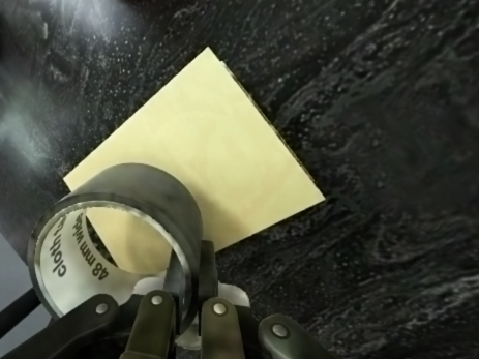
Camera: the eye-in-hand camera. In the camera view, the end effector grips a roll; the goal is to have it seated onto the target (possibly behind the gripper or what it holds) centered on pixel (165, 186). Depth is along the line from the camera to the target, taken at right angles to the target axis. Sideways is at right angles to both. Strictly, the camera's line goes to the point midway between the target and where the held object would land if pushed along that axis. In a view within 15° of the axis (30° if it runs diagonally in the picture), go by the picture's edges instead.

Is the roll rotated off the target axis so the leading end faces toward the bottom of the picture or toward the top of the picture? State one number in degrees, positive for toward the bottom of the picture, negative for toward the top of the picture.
-11
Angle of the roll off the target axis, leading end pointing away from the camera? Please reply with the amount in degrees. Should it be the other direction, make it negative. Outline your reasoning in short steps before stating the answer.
Leading end at x=137, y=225
30 mm back along its center line: x=122, y=253
If it were straight, that would be at x=111, y=249
The difference has a component of 4.8 px nearer to the camera
At about 1.37 px/mm, that's 4.8 / 1.37 = 3.5 mm
Its tail end leans asin(3.5 / 30) = 7° that way, so its leading end points further from the camera
Answer: 7
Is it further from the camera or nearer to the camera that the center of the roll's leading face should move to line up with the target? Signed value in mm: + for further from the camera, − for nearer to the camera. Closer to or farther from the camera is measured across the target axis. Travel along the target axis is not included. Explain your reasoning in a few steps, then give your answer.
Leading end at x=137, y=225, target at x=165, y=186
Gap along the axis ≈ 17.5 mm
Pushed straight on, it lands at x=148, y=215
Its miss has a component of 31.4 px further from the camera
Scale that way ≈ 1.19 px/mm
Offset = 31.4 / 1.19 = 26.4 mm
Answer: -26.4
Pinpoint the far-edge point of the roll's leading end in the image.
x=96, y=261
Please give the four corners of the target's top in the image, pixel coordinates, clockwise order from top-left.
x=61, y=178, x=208, y=45, x=327, y=199, x=133, y=292
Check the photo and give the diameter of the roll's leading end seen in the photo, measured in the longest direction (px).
131
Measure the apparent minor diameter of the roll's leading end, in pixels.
114
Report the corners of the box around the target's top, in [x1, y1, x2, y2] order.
[61, 45, 327, 292]
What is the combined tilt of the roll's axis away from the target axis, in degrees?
13
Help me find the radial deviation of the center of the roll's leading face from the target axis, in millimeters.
27.4
